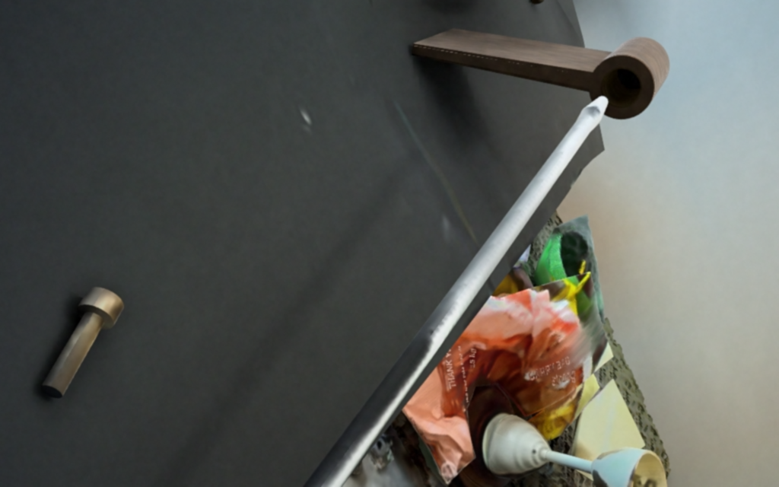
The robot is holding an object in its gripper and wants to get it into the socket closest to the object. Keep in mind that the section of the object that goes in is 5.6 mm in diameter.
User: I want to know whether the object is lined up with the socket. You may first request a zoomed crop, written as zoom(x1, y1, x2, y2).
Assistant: zoom(570, 60, 680, 170)
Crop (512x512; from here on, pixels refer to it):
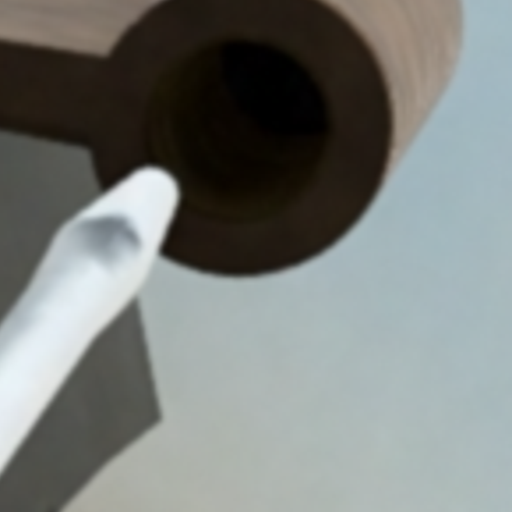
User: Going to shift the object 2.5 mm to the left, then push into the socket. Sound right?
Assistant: No. That move goes the wrong way. Tilt the object's tail end 4 deg to the right and 10 deg toward the top of the picture, pivoting on its leading end. Move the object 2.5 mm to the right. Then guide it straight in.
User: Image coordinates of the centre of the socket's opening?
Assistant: (238, 129)
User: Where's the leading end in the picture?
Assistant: (151, 193)
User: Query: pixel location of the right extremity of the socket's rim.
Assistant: (328, 135)
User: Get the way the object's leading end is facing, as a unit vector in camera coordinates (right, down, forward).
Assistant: [0.42, -0.46, 0.78]
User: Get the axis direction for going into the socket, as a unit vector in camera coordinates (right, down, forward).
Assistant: [0.37, -0.32, 0.88]
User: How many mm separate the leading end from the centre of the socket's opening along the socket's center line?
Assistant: Hard to tell when looking along the axis: about 7 to 36 mm. A look from the side would help.
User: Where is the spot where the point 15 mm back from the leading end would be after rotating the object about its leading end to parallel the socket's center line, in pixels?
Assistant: (106, 244)
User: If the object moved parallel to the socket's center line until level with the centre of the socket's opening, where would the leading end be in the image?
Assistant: (195, 144)
